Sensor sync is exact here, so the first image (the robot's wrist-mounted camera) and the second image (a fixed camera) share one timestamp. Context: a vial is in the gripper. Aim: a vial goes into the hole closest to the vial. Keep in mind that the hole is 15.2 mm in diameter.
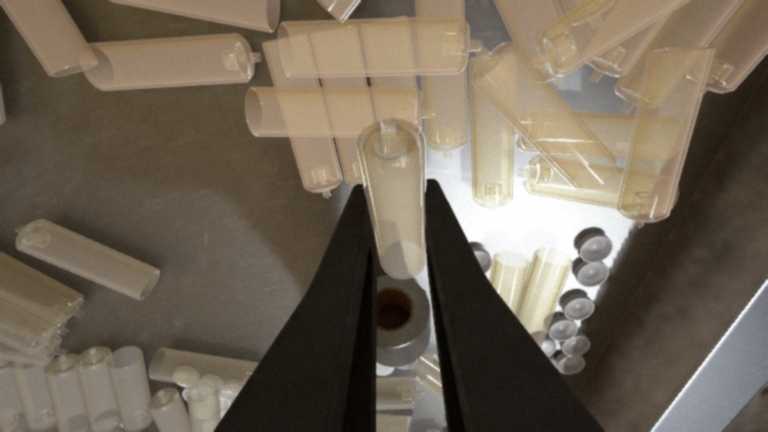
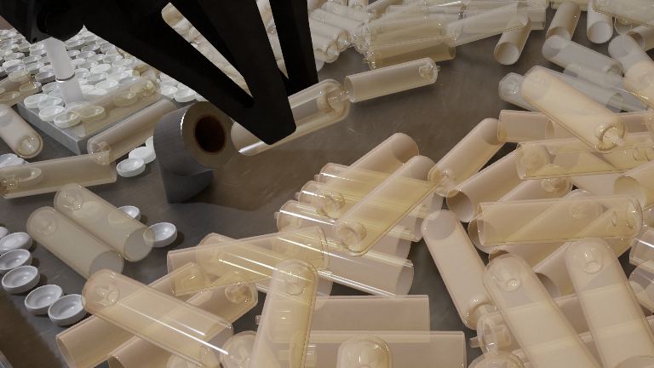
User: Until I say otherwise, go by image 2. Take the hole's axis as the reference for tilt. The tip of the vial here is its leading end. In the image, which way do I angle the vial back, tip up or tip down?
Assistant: Tip up
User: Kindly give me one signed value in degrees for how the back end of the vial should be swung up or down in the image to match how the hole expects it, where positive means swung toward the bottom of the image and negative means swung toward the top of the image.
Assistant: +4°
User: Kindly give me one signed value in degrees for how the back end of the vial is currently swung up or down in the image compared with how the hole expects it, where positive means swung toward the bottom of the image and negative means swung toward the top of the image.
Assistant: -4°
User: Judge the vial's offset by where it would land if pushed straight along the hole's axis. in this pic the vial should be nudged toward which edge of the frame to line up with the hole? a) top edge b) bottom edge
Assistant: a
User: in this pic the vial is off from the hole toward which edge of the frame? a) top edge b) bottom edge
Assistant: b
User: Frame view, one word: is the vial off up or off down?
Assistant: down
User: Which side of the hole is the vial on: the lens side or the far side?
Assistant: the lens side
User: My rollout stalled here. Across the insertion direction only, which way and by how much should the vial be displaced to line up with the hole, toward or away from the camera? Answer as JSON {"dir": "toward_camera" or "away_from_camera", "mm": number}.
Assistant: {"dir": "away_from_camera", "mm": 5.4}
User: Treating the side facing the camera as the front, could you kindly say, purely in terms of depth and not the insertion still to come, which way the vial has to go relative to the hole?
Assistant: Toward the back
